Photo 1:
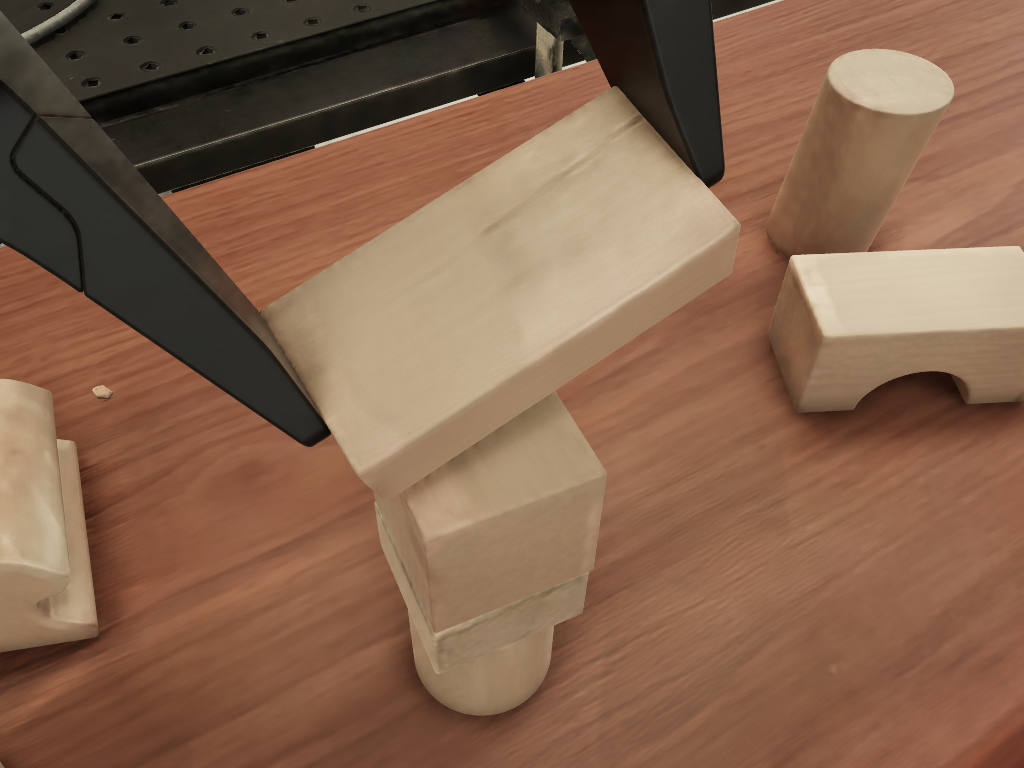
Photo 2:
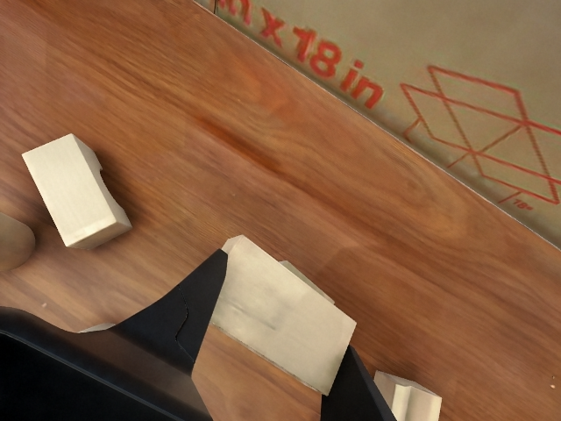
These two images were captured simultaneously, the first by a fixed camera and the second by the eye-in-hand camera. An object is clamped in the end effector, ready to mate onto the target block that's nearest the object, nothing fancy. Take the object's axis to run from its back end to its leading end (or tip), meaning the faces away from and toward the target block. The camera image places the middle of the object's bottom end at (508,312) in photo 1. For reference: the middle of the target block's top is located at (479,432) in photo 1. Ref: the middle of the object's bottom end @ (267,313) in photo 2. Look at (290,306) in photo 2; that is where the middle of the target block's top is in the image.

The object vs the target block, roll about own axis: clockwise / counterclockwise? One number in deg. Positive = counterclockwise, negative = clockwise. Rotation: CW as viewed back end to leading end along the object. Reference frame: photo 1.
+6
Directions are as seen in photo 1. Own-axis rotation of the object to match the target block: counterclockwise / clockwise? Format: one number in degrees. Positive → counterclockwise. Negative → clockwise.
-6
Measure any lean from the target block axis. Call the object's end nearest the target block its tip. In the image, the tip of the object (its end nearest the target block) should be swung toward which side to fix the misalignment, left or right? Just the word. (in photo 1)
left
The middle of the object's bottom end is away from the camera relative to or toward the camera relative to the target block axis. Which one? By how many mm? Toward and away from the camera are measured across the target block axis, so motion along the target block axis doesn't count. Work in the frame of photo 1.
Away, 10.5 mm
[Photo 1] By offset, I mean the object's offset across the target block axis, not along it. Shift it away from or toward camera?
Toward
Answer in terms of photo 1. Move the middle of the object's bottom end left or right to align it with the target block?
Left
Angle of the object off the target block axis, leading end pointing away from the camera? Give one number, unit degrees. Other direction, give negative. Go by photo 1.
+21
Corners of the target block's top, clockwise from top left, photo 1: (354,397), (525,339), (613,469), (425,543)
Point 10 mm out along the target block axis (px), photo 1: (479,389)
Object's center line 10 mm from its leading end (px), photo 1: (498,282)
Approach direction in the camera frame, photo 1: [-0.01, 0.66, 0.75]
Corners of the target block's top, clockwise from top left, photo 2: (284,258), (336,301), (296,357), (242,312)
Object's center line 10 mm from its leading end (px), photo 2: (280,316)
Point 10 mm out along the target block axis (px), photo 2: (294,309)
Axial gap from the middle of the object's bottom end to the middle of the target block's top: 15.5 mm
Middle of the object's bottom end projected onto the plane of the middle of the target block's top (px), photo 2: (264,309)
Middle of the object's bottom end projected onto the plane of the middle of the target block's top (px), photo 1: (507,381)
